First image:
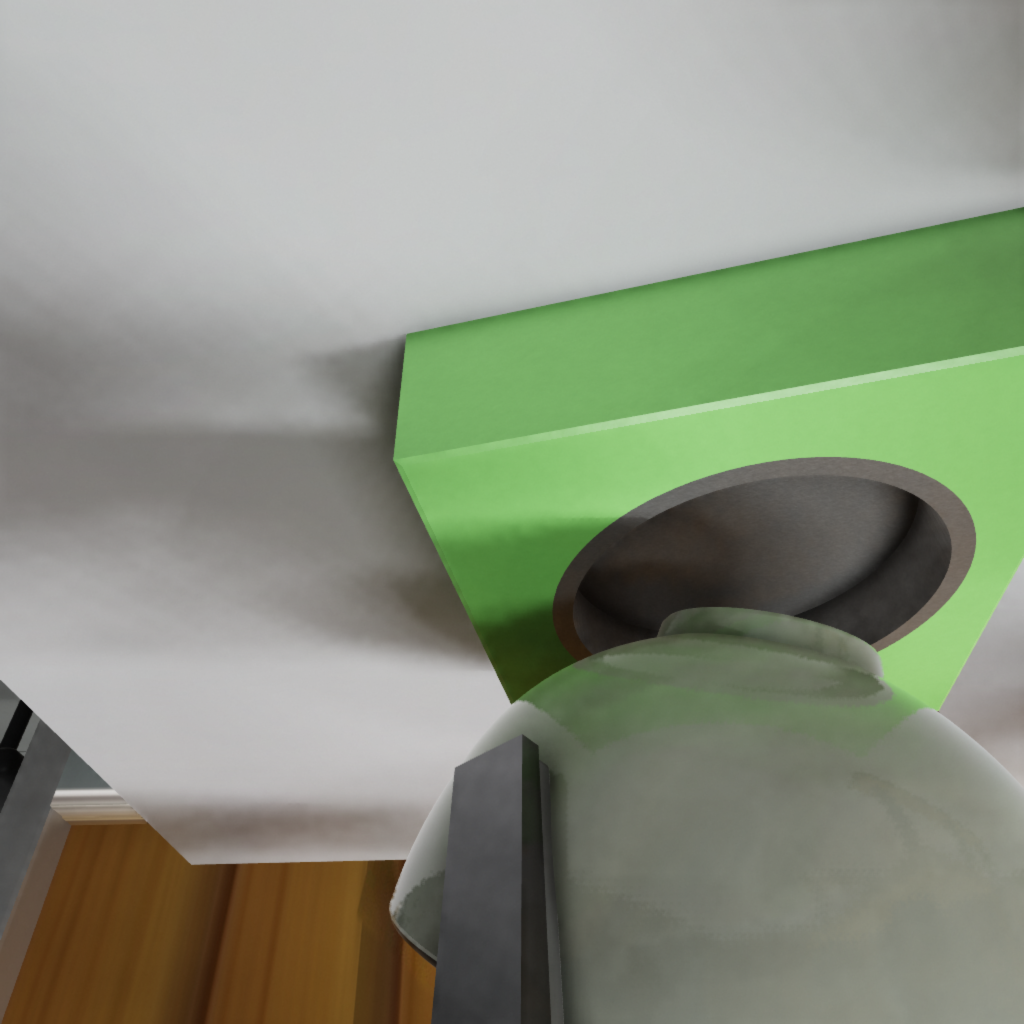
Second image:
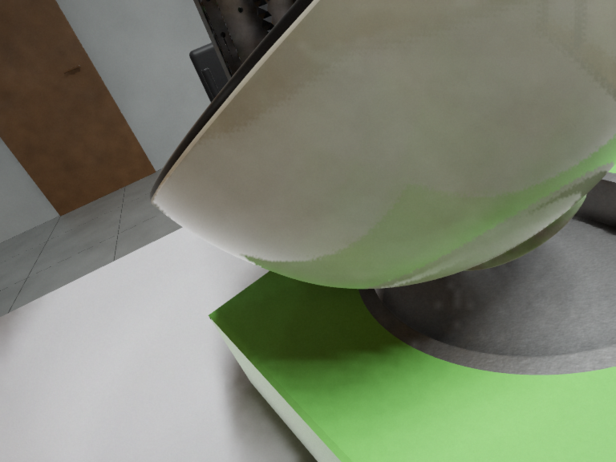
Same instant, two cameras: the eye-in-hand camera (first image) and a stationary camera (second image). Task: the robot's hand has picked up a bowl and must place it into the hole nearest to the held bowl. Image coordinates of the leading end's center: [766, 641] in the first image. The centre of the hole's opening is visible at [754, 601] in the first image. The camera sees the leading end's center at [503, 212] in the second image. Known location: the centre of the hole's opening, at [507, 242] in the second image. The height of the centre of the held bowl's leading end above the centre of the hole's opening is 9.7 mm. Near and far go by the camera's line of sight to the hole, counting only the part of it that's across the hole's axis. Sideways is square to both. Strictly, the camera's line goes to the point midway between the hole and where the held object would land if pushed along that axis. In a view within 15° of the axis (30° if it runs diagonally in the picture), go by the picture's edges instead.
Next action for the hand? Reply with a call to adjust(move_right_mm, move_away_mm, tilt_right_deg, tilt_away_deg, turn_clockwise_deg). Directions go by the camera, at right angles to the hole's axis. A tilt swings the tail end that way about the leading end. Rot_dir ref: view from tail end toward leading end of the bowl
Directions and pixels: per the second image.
adjust(-0.1, -0.1, 26, 1, 0)
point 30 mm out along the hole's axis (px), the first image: [797, 741]
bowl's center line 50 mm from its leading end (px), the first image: [728, 921]
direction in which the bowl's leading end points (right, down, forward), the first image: [0.26, -0.90, 0.36]
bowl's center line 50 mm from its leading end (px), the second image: [378, 57]
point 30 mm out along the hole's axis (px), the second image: [495, 139]
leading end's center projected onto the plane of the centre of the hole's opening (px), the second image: [507, 242]
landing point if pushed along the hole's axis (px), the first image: [754, 600]
